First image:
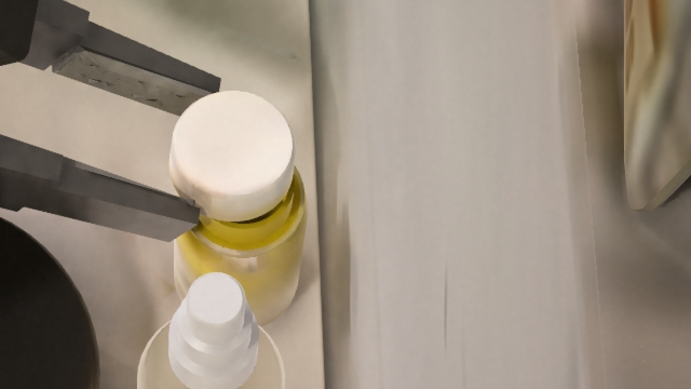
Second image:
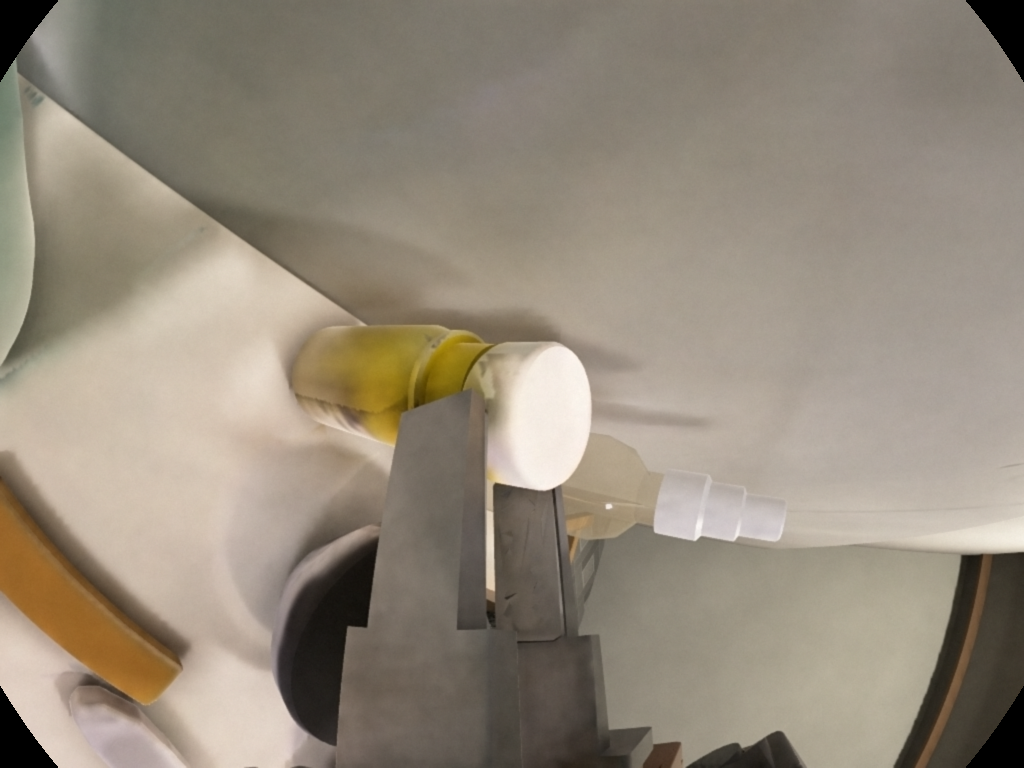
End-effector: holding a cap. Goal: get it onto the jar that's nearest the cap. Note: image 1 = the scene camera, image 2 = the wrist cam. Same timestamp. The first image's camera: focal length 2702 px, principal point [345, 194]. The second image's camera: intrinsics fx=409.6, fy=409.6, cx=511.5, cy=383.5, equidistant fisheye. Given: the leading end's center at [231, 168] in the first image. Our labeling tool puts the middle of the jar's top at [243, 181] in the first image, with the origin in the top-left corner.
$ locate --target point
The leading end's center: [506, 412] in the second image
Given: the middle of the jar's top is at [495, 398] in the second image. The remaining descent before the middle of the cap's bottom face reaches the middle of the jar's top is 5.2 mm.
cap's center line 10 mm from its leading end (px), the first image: [233, 149]
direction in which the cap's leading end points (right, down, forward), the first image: [-0.09, 0.45, 0.89]
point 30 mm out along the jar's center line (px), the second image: [616, 415]
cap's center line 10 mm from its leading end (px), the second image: [543, 415]
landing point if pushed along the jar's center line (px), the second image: [487, 409]
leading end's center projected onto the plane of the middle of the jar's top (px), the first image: [230, 175]
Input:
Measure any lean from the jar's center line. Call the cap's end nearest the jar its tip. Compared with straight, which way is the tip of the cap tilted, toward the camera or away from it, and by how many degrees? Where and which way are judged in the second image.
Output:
Away from the camera, 4.9°
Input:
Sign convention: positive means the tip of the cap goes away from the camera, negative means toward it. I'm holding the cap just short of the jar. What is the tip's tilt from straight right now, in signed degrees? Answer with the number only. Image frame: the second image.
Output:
4.9
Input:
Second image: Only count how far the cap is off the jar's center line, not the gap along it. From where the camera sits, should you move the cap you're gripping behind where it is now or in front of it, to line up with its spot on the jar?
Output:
Behind
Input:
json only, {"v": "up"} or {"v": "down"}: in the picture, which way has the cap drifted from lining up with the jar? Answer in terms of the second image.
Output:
{"v": "down"}
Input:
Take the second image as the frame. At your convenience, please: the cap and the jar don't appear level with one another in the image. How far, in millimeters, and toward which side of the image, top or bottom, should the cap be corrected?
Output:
Toward the top, 3 mm
